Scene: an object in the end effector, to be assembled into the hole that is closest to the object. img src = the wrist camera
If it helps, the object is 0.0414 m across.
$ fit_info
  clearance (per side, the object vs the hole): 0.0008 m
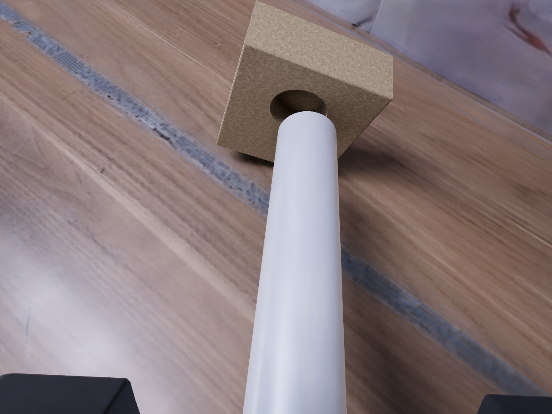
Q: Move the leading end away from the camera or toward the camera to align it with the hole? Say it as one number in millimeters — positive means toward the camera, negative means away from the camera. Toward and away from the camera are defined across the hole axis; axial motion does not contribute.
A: -1.4
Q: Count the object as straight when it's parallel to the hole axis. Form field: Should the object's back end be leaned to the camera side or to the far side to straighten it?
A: The back end should be leaned 12° to the far side.
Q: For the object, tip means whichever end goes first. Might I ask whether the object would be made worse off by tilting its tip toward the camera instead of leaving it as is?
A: No
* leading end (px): (306, 134)
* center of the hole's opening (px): (298, 111)
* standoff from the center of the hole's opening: 21.1 mm
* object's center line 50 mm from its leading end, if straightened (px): (298, 195)
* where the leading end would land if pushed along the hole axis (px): (310, 111)
